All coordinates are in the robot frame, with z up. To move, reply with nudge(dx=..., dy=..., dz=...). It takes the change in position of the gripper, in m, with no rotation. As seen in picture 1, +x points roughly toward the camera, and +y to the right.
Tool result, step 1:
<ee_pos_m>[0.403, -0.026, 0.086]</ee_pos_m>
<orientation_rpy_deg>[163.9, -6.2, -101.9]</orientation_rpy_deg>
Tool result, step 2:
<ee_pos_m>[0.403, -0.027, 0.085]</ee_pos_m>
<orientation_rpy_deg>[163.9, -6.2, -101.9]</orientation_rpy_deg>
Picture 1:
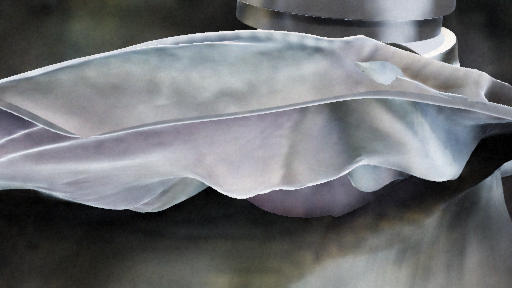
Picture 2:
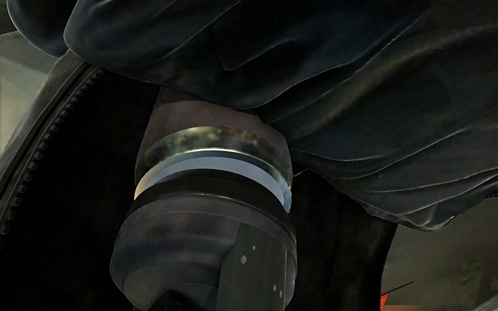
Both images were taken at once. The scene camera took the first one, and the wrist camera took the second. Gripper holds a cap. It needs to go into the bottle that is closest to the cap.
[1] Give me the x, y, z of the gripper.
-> [0.403, -0.027, 0.085]
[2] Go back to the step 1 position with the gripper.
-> nudge(dx=0.000, dy=0.001, dz=0.001)
